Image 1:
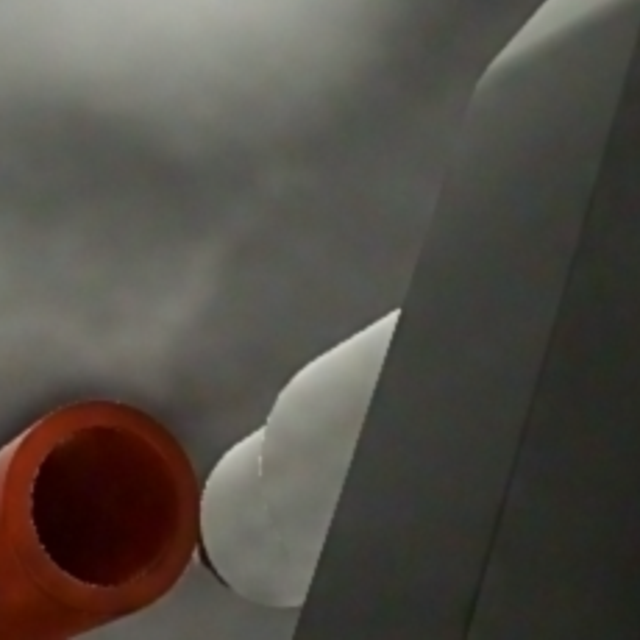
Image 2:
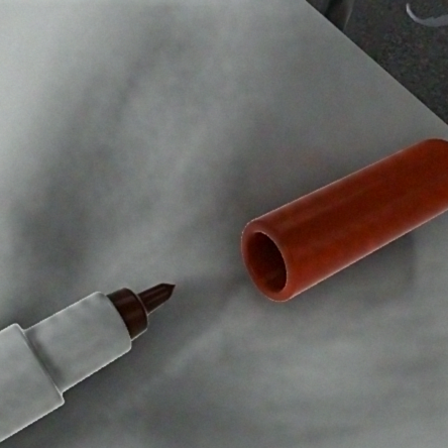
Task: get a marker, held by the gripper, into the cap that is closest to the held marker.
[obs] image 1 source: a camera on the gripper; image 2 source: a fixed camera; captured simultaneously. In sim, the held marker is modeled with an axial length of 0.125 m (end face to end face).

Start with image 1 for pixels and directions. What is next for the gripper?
Tilt the marker's back end 7° away from the viewer, pivoting on its leading end. Move the marker 6.5 mm toward the top of the picture and 5.8 mm away from the viewer. Then guide it straight in.
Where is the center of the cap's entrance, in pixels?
(108, 504)
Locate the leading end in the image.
(206, 556)
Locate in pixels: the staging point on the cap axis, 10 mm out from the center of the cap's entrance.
(169, 469)
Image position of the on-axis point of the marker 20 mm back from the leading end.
(330, 493)
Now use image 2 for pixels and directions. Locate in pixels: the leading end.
(175, 285)
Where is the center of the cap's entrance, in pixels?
(264, 263)
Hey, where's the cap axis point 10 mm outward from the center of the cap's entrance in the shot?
(218, 287)
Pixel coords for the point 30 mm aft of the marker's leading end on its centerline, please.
(20, 375)
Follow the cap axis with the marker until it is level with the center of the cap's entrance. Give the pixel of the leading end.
(277, 232)
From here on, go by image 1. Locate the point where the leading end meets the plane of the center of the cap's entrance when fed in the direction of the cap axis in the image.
(80, 618)
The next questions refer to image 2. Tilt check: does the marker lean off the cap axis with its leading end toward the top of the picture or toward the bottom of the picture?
up
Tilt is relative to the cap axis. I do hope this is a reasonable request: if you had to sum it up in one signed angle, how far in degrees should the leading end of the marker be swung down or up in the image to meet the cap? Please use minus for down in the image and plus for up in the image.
-3°
